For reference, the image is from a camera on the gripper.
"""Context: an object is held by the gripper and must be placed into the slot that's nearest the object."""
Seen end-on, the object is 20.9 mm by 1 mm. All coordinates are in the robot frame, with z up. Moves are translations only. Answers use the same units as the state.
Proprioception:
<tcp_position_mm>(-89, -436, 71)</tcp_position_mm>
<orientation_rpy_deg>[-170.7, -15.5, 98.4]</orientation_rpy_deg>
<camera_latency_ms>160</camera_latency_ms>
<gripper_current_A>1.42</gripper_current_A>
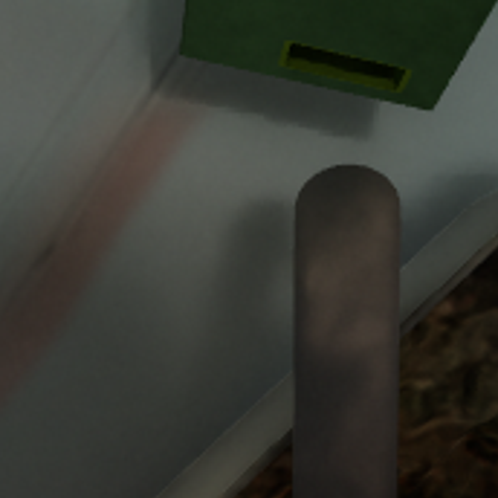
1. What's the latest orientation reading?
[-170.7, -15.5, 98.4]
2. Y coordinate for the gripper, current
-436
